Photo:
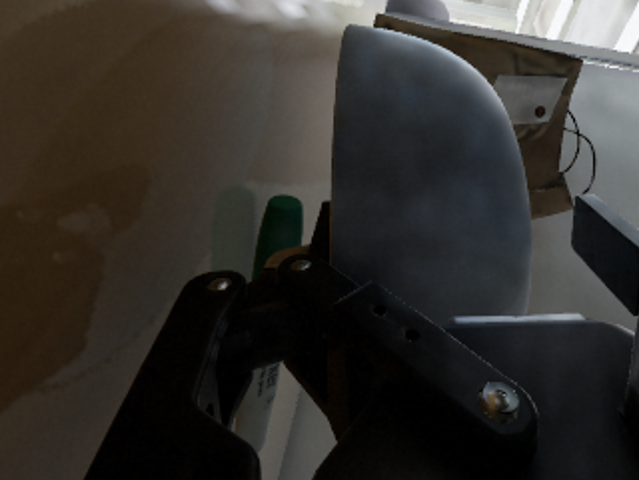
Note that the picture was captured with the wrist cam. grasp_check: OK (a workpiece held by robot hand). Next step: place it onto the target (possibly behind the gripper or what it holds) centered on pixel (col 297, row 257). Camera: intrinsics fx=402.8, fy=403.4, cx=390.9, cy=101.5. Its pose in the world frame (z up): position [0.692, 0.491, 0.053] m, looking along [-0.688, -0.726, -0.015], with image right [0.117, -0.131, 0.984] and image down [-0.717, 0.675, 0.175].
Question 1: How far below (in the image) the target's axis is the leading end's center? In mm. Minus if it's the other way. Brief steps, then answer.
Leading end at x=351, y=211, target at x=297, y=257
Gap along the axis ≈ 20.4 mm
Pushed straight on, it lands at x=309, y=204
Its miss has a component of 54.5 px up in the image
Scale that way ≈ 2.26 px/mm
Offset = 54.5 / 2.26 = 24.1 mm
Answer: -24.1
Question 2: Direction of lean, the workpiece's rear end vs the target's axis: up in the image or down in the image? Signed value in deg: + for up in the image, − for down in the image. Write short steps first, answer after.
Leading end at x=351, y=211
50 mm back along its center line: x=456, y=210
If it were straight, that would be at x=455, y=230
The difference has a component of 20.1 px up in the image
At about 2.17 px/mm, that's 20.1 / 2.17 = 9.3 mm
Its rear end leans asin(9.3 / 50) = 11° that way, so its leading end points down in the image
Answer: 11
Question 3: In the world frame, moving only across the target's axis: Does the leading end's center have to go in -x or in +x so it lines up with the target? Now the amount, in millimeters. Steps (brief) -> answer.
Move down in the image ≈ 24.1 mm, along [-0.46, 0.89, 0.00]
Move away from the camera ≈ 2.4 mm, along [-0.89, -0.46, 0.00]
x: 24.1 × -0.46 + 2.4 × -0.89 = -13.2 mm
Answer: -x, 13.2 mm
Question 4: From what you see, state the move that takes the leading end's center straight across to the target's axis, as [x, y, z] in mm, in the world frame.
[-13.1, 20.3, 0.0]
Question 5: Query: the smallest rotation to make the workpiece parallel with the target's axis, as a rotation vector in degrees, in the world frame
[-9, -6, 0]
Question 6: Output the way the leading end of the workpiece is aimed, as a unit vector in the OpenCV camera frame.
[-1.00, 0.01, -0.03]
